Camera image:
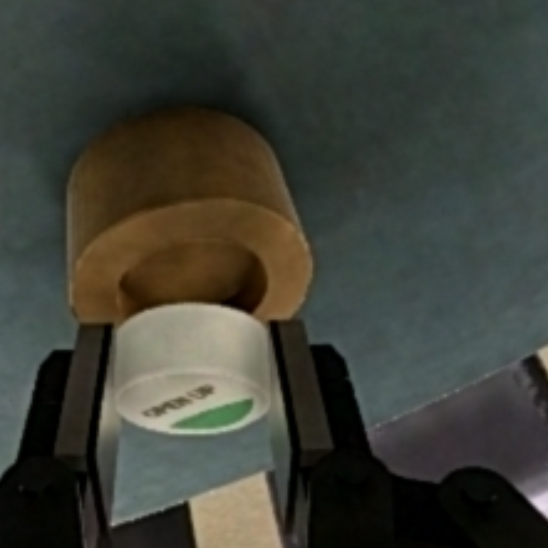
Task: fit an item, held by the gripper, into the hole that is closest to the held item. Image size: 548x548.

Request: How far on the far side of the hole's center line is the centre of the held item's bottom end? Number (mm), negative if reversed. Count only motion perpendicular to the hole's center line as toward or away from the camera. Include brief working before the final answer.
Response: Leading end at (192, 343), hole at (193, 292)
Gap along the axis ≈ 12.0 mm
Pushed straight in, it lands at (183, 299)
Its miss has a component of 4.6 px away from the camera
Scale that way ≈ 3.11 px/mm
Offset = 4.6 / 3.11 = 1.5 mm
So: 1.5

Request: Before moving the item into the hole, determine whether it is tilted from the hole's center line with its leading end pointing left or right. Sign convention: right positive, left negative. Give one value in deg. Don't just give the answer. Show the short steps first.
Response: Leading end at (192, 343)
10 mm back along its center line: (192, 388)
If it were straight, that would be at (199, 383)
The difference has a component of 8.0 px left
At about 5.21 px/mm, that's 8.0 / 5.21 = 1.5 mm
Its back end leans asin(1.5 / 10) = 9° that way, so its leading end points right
So: 9

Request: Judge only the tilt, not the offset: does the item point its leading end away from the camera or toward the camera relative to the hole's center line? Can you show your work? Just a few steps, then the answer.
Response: Leading end at (192, 343)
10 mm back along its center line: (192, 388)
If it were straight, that would be at (199, 383)
The difference has a component of 4.0 px away from the camera
At about 2.88 px/mm, that's 4.0 / 2.88 = 1.4 mm
Its back end leans asin(1.4 / 10) = 8° that way, so its leading end points toward the camera
So: Toward

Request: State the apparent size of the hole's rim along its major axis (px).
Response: 153 px

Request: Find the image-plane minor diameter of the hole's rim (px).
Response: 100 px

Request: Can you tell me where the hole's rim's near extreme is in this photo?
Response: (183, 239)

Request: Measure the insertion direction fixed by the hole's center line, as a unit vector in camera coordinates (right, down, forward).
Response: [-0.16, -0.61, 0.78]

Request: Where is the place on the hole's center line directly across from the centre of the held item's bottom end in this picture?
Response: (201, 337)

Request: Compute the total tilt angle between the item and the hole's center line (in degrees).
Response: 12°
